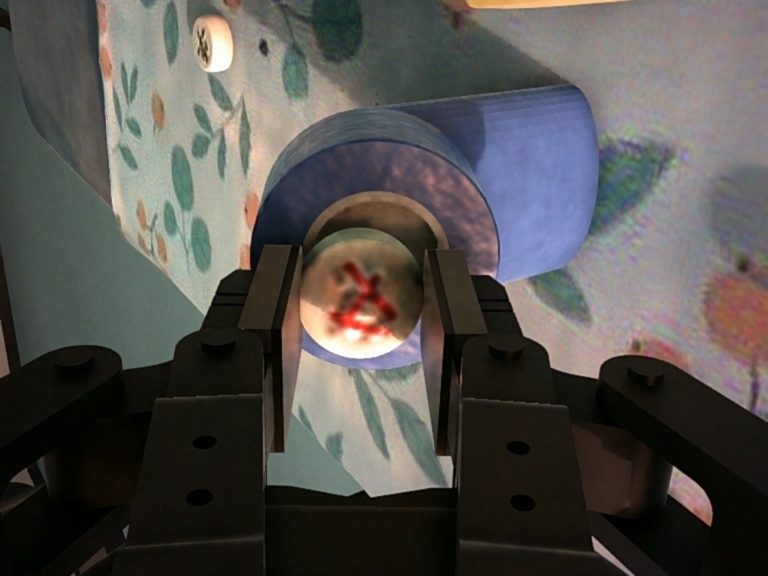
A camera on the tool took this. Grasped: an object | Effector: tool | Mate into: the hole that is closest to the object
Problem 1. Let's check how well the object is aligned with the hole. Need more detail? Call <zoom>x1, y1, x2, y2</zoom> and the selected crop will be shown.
<zoom>240, 70, 550, 380</zoom>
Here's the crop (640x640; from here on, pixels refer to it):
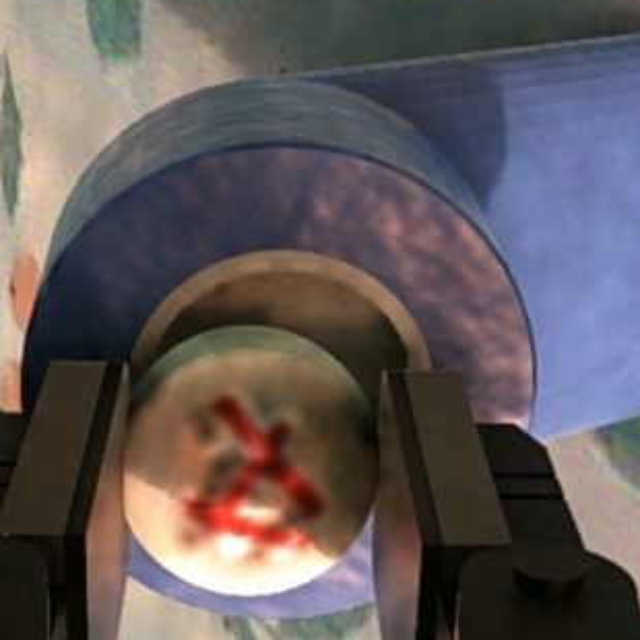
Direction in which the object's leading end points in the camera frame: [-0.03, -0.31, 0.95]
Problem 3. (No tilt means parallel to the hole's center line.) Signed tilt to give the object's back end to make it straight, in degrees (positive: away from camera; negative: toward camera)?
+7°
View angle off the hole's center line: 23°
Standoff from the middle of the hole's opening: 3.2 mm
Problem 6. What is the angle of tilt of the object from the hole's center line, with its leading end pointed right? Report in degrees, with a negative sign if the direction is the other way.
0
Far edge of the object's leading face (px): (256, 559)
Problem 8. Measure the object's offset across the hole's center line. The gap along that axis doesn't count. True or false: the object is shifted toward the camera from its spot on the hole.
False
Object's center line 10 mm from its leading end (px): (248, 477)
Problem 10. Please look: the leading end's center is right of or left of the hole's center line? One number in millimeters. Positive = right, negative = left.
-3.5
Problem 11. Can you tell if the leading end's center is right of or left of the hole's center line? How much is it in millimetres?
Left, 3.5 mm
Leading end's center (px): (247, 443)
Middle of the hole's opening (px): (280, 397)
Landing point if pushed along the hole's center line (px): (246, 429)
